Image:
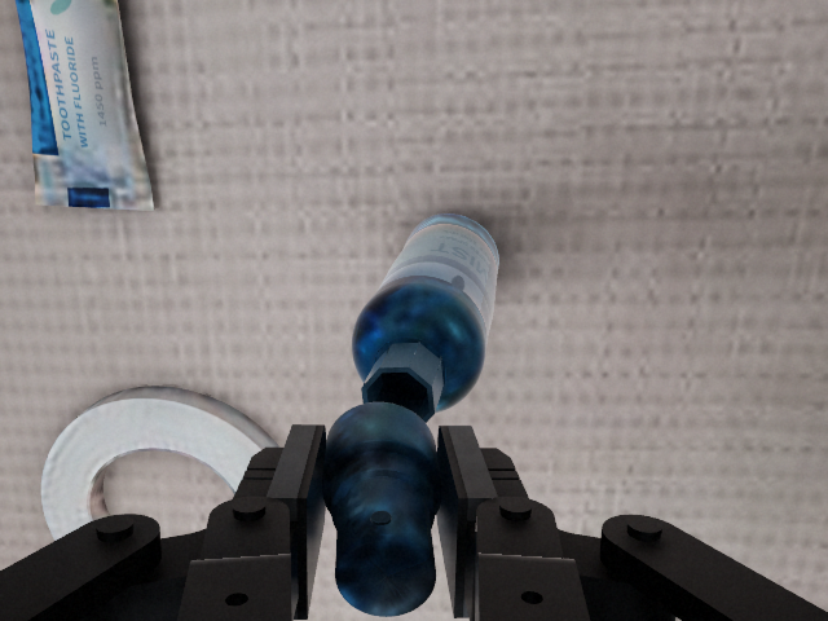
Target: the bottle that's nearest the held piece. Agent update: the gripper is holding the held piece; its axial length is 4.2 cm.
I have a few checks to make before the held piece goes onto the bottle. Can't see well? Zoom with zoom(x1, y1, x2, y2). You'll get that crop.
zoom(210, 271, 560, 621)
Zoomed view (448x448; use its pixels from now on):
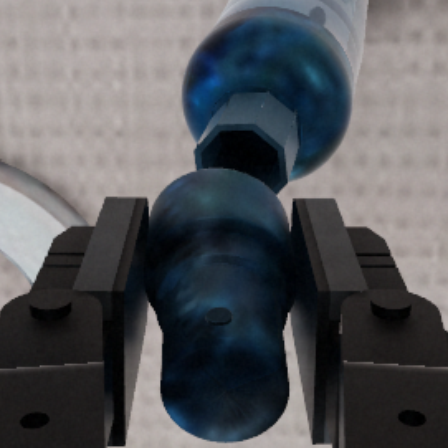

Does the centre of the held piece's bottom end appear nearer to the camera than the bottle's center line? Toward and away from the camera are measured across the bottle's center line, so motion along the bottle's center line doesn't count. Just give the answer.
no

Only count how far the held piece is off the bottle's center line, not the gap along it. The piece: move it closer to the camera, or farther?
Closer

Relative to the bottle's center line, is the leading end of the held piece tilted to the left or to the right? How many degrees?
left, 11°

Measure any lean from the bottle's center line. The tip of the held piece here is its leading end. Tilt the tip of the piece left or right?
Right

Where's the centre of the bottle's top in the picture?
(240, 167)

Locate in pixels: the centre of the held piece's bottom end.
(219, 227)

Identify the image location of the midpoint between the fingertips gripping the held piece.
(220, 269)

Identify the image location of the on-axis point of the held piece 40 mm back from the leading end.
(217, 383)

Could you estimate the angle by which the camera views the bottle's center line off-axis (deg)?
28°

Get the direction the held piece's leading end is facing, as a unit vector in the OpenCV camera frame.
[-0.03, -0.35, 0.94]

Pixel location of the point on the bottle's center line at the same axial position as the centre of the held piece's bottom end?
(221, 216)

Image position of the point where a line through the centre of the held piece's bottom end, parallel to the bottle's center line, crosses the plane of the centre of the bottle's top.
(238, 178)

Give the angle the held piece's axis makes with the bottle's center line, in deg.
11°
